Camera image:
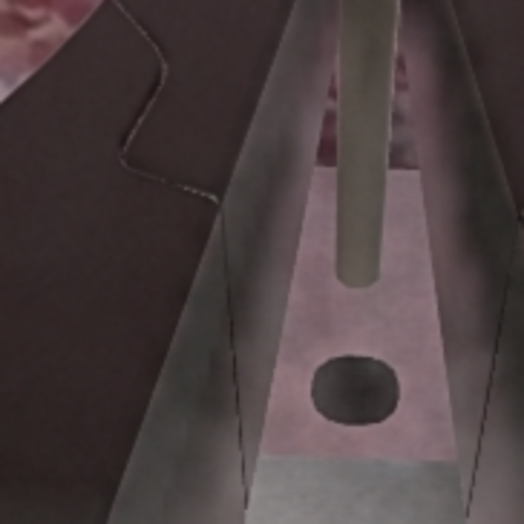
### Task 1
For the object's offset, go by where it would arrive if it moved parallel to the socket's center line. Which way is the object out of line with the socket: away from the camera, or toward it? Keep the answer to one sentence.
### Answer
It is out of line toward the camera.

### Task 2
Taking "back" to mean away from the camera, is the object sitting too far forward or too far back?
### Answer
too far forward

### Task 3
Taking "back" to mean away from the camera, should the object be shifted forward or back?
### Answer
back
